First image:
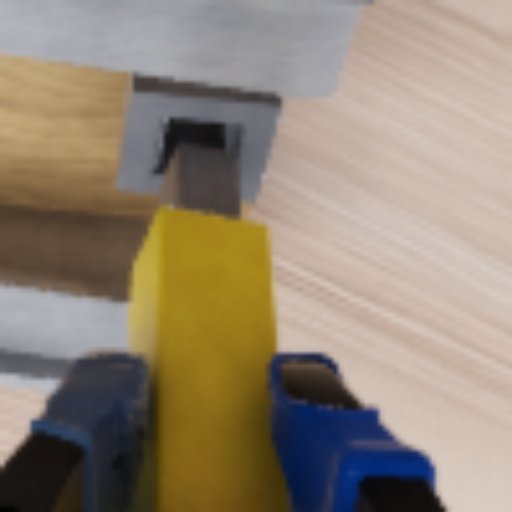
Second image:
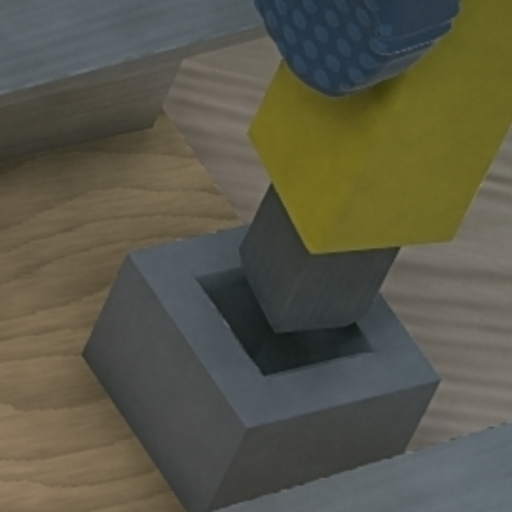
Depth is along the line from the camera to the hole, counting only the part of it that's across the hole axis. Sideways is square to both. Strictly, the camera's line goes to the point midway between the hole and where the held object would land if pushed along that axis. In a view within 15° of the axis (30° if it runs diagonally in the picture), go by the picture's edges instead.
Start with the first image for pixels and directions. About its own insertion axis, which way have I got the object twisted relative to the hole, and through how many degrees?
Clockwise, through 8 degrees.
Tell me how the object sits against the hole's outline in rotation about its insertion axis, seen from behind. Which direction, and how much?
Clockwise, 8 degrees
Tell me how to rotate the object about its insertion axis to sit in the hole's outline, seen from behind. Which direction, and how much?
Counterclockwise, 8 degrees
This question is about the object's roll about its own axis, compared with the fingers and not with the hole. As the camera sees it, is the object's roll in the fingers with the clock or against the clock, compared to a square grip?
with the clock
